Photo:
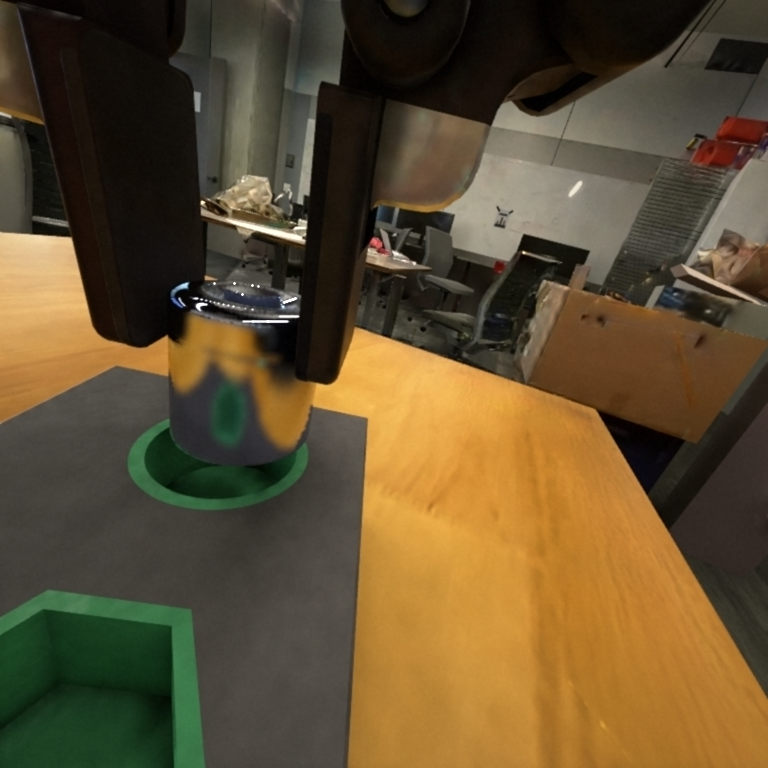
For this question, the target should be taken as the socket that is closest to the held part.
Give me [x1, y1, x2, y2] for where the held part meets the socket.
[60, 270, 420, 630]
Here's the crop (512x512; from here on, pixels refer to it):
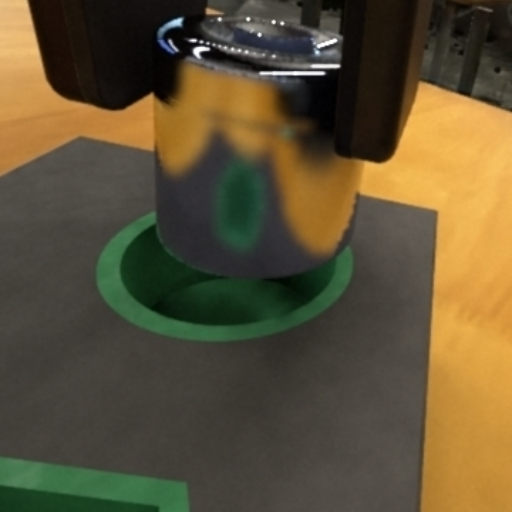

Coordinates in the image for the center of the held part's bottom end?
(262, 223)

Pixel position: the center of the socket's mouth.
(237, 254)

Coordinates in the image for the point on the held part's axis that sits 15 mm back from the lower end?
(269, 131)

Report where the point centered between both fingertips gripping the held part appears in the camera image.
(259, 105)

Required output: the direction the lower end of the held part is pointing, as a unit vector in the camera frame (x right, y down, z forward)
[-0.22, 0.90, 0.38]

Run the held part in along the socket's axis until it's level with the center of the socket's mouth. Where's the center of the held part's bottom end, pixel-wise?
(258, 266)

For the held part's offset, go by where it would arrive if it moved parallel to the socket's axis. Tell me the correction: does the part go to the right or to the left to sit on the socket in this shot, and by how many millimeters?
To the left, 3.1 millimeters

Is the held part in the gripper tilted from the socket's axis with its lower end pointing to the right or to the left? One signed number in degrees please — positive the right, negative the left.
1

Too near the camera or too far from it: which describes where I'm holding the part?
Too near the camera.
